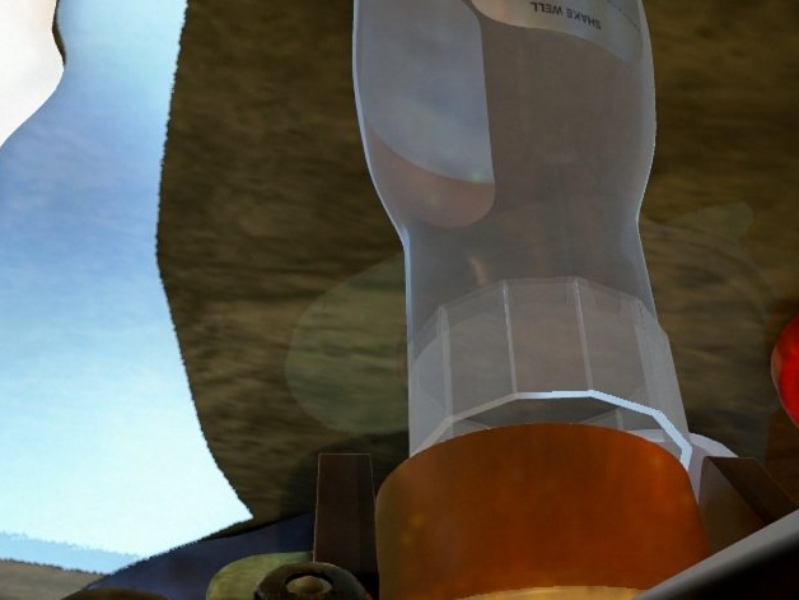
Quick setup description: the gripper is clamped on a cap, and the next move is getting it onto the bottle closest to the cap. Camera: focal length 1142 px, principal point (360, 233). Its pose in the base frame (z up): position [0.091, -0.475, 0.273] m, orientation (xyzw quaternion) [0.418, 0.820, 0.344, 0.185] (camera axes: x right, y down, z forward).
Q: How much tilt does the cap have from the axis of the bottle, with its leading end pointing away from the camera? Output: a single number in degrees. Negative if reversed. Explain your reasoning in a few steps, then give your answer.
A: If it were straight, the cap would be seen about 59° from end-on
It's seen about 64° from end-on
Its back end leans 64 - 59 = 5° away from the camera, so its leading end points toward the camera
=> -5
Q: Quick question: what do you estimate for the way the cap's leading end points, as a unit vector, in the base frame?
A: [-0.05, -0.06, -1.00]
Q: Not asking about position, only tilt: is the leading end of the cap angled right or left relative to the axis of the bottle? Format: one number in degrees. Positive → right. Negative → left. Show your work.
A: Leading end at (531, 501)
10 mm back along its center line: (538, 567)
If it were straight, that would be at (538, 565)
The difference has a component of 0.6 px right
At about 7.27 px/mm, that's 0.6 / 7.27 = 0.1 mm
Its back end leans asin(0.1 / 10) = 1° that way, so its leading end points left
=> -1
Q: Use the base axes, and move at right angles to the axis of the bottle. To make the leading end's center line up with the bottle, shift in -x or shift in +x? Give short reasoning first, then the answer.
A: Move right ≈ 3.0 mm, along [-0.71, 0.70, 0.00]
Move away from the camera ≈ -1.8 mm, along [0.70, 0.71, 0.00]
x: 3.0 × -0.71 + -1.8 × 0.7 = -3.4 mm
=> -x
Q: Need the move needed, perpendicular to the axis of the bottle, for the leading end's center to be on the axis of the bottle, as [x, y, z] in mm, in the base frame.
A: [-3.4, 0.8, 0.0]
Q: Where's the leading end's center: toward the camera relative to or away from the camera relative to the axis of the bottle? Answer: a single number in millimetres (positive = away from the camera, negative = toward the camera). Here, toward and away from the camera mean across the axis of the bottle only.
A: 1.8
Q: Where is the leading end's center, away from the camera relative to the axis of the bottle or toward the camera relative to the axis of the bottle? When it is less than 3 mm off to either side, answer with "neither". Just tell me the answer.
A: neither
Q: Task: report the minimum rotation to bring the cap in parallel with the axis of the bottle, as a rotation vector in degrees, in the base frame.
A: [3, -3, 0]
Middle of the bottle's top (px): (549, 472)
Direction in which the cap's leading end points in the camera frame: [-0.01, -0.77, 0.64]
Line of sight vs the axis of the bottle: 58 deg
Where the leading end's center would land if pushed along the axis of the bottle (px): (529, 480)
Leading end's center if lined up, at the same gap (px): (551, 493)
